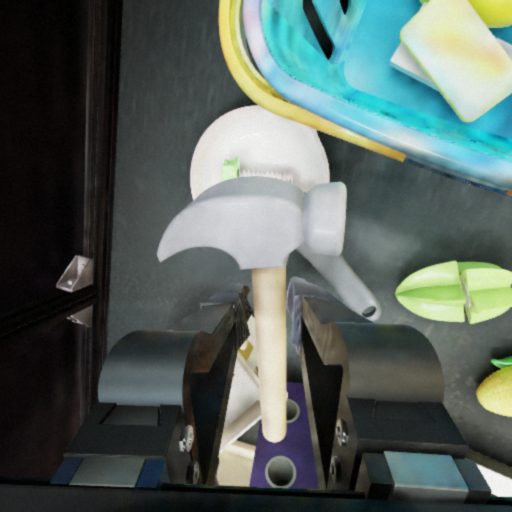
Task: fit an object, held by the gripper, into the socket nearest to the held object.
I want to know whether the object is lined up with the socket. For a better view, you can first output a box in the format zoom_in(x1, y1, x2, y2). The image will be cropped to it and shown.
zoom_in(230, 322, 420, 512)
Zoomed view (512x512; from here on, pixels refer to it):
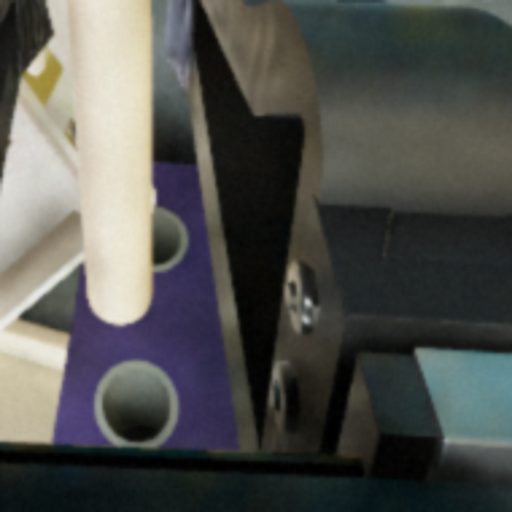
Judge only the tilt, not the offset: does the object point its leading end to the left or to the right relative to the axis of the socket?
Left
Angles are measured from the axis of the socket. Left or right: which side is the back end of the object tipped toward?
Right
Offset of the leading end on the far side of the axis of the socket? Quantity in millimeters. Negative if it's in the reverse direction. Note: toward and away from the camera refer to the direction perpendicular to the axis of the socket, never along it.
-8
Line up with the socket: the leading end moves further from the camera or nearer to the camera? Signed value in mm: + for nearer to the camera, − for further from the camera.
-8
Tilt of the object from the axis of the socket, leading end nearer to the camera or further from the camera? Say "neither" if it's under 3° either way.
neither
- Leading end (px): [119, 294]
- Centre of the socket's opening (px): [136, 404]
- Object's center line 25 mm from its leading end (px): [115, 225]
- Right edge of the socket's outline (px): [170, 400]
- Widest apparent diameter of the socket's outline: 74 px
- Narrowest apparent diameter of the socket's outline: 68 px
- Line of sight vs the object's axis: 31°
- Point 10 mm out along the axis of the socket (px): [134, 385]
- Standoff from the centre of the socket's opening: 66 mm
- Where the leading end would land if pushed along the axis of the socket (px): [136, 437]
